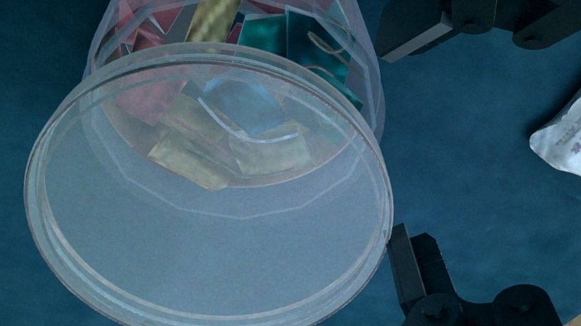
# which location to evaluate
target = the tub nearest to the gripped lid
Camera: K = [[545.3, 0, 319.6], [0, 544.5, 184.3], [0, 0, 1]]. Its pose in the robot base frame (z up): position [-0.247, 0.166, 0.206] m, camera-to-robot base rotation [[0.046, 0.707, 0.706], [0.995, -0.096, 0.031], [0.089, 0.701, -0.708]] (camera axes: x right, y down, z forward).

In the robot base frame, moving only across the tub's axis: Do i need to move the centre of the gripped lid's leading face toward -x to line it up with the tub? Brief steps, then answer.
Move to the right ≈ 4.9 mm, along [0.19, 0.98, 0.00]
Move further from the camera ≈ -5.8 mm, along [0.98, -0.19, 0.00]
x: 4.9 × 0.19 + -5.8 × 0.98 = -4.8 mm
=> Yes
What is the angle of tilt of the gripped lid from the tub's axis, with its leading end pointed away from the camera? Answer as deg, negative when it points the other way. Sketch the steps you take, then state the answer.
If it were straight, the gripped lid would be seen about 47° from end-on
It's seen about 38° from end-on
Its tail end leans 47 - 38 = 9° nearer to the camera, so its leading end points further from the camera
=> +9
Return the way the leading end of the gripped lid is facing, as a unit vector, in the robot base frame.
[0.16, 0.02, -0.99]
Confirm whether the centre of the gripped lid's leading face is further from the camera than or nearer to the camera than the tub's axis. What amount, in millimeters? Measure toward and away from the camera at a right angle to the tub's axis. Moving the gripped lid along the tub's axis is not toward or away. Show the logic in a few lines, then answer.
Leading end at (219, 204), tub at (238, 126)
Gap along the axis ≈ 29.8 mm
Pushed straight on, it lands at (222, 139)
Its miss has a component of 13.7 px further from the camera
Scale that way ≈ 2.36 px/mm
Offset = 13.7 / 2.36 = 5.8 mm
=> 5.8 mm further
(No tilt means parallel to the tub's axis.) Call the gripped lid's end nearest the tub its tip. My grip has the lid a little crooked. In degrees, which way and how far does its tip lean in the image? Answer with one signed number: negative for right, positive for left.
-3°
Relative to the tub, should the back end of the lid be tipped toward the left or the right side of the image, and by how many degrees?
Toward the right side, 3 degrees
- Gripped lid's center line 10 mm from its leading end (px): (215, 226)
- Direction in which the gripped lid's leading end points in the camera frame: [-0.06, -0.58, 0.81]
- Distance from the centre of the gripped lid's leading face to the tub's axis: 7.6 mm
